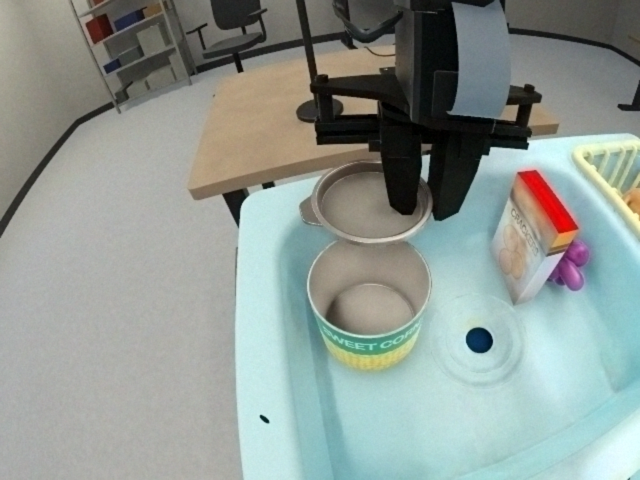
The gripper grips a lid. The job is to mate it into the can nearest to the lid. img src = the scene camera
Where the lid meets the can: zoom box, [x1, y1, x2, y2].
[230, 100, 510, 380]
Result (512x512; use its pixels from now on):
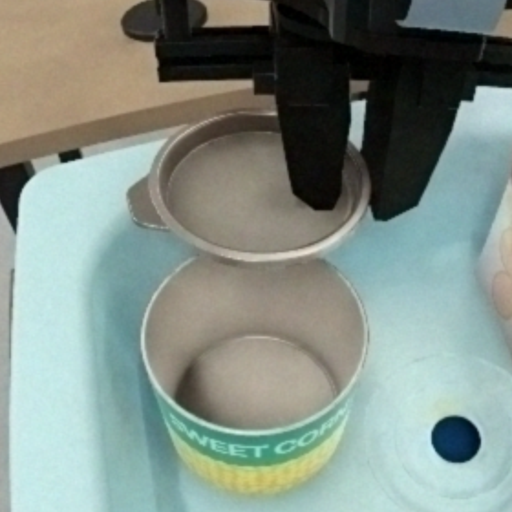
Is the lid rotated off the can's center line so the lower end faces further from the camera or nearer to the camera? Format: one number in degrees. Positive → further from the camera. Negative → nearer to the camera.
1
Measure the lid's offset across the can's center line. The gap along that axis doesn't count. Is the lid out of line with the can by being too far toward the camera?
No
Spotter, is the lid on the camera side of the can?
No
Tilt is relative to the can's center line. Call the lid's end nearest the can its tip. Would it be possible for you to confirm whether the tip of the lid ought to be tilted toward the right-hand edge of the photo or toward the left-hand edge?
It ought to be tilted toward the right-hand edge.
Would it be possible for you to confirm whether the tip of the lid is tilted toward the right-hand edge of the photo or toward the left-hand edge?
It is tilted toward the left-hand edge.
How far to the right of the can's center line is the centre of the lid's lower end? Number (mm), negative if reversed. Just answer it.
2.7
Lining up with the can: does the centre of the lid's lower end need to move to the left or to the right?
Left
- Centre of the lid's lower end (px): (259, 195)
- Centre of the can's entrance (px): (254, 326)
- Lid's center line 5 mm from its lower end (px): (260, 182)
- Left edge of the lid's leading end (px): (165, 196)
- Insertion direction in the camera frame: [0.15, 0.64, 0.76]
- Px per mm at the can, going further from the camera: 3.3
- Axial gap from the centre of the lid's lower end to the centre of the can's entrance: 10.2 mm
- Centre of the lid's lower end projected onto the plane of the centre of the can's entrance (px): (260, 219)
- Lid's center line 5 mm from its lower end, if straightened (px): (259, 182)
